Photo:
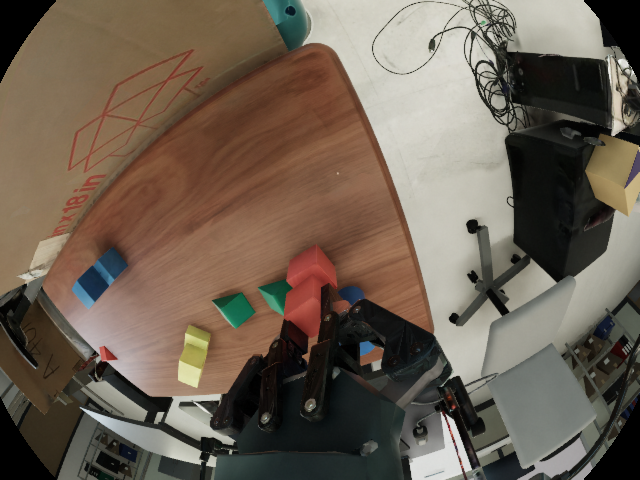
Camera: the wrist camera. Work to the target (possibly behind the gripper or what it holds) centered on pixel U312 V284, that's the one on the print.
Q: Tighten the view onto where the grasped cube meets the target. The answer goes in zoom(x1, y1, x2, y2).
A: zoom(270, 250, 370, 350)
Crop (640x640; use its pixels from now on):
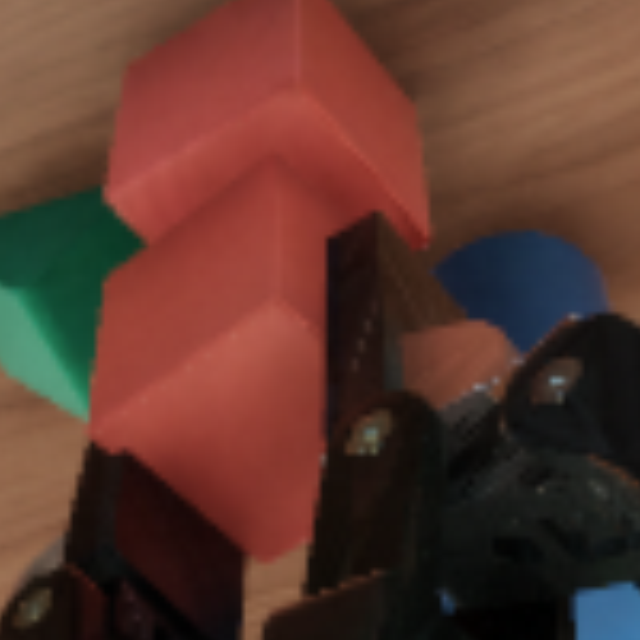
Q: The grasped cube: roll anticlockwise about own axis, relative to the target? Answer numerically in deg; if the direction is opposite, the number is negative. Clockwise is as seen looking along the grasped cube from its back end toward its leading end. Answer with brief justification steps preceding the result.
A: Across its leading end, its midline runs from (184, 344) to (356, 219)
Matched to the target, that would run from (176, 337) to (364, 227)
So it's rolled about 6° anticlockwise
Answer: 6
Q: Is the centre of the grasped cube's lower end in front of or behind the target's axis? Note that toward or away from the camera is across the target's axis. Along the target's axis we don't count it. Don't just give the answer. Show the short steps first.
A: Leading end at (268, 284), target at (269, 223)
Gap along the axis ≈ 2.3 mm
Pushed straight on, it lands at (268, 272)
Its miss has a component of 49.2 px away from the viewer
Scale that way ≈ 6.26 px/mm
Offset = 49.2 / 6.26 = 7.9 mm
Answer: Behind
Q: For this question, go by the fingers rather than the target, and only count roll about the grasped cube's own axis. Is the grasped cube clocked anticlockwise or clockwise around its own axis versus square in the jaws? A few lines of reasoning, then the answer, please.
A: Across its leading end, its midline runs from (184, 344) to (356, 219)
Square in the fingers, that would run from (177, 338) to (363, 226)
So it's rolled about 5° anticlockwise
Answer: Anticlockwise
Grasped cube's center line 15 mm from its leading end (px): (271, 361)
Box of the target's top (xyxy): [98, 81, 436, 347]
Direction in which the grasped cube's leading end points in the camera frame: [-0.05, -0.42, 0.91]
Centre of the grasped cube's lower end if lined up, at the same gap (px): (269, 234)
